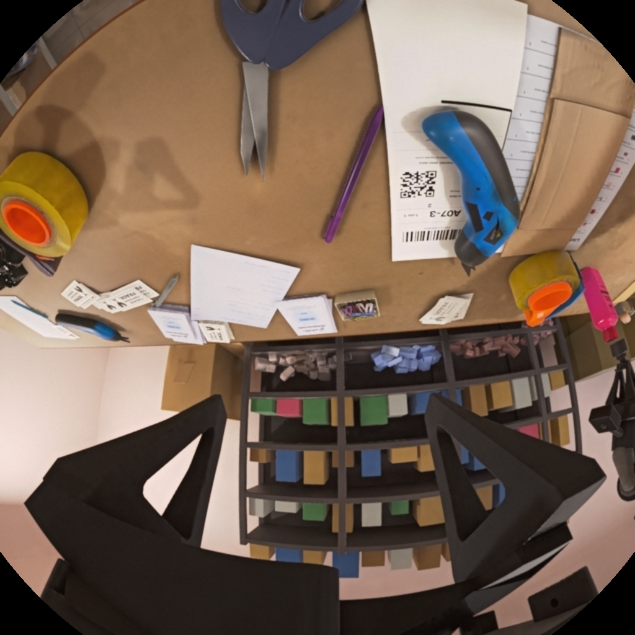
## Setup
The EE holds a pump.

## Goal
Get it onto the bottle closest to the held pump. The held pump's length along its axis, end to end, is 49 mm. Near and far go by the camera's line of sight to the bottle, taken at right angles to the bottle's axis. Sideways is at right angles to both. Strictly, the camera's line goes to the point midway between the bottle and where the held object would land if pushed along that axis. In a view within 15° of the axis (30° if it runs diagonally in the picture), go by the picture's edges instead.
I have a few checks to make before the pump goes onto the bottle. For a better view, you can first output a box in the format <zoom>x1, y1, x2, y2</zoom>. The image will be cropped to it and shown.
<zoom>535, 310, 635, 410</zoom>
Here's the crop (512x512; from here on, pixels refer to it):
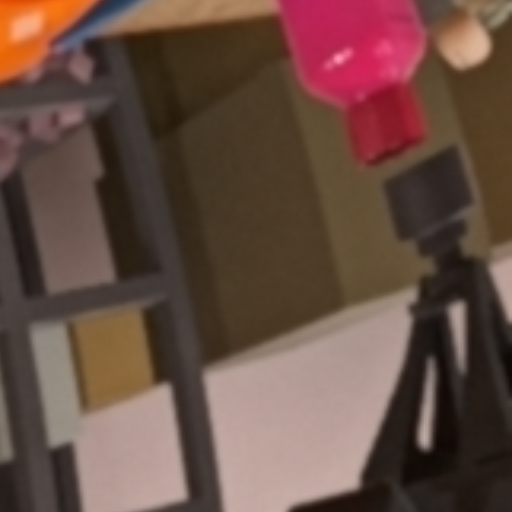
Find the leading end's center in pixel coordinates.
(420, 164)
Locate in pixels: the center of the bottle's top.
(392, 152)
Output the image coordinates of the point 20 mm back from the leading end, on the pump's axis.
(437, 219)
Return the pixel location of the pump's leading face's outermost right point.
(460, 143)
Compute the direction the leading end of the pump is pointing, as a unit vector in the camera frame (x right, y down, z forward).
[-0.09, -0.90, 0.42]
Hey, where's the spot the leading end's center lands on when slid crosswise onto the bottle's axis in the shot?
(397, 168)
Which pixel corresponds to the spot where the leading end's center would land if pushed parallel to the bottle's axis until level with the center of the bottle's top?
(415, 148)
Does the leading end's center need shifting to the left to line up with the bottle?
yes
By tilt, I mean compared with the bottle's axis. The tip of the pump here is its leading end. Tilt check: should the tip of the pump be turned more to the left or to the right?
right
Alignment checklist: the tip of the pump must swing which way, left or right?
right
